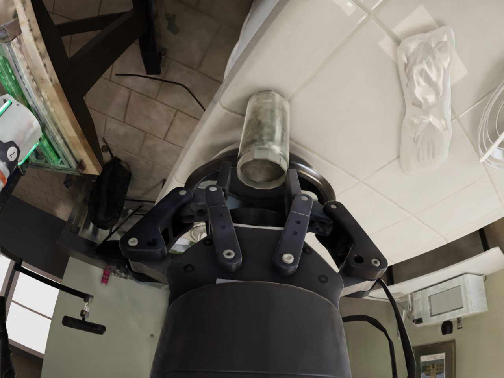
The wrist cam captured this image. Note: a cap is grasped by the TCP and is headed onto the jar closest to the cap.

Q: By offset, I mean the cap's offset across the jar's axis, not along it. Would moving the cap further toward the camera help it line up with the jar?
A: Yes
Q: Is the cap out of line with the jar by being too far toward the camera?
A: No
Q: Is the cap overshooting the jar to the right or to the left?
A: left
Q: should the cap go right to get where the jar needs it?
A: yes
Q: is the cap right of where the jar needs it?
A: no
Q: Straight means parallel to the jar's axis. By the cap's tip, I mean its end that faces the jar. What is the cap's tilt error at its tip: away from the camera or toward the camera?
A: The tip is off by 9° toward the camera.
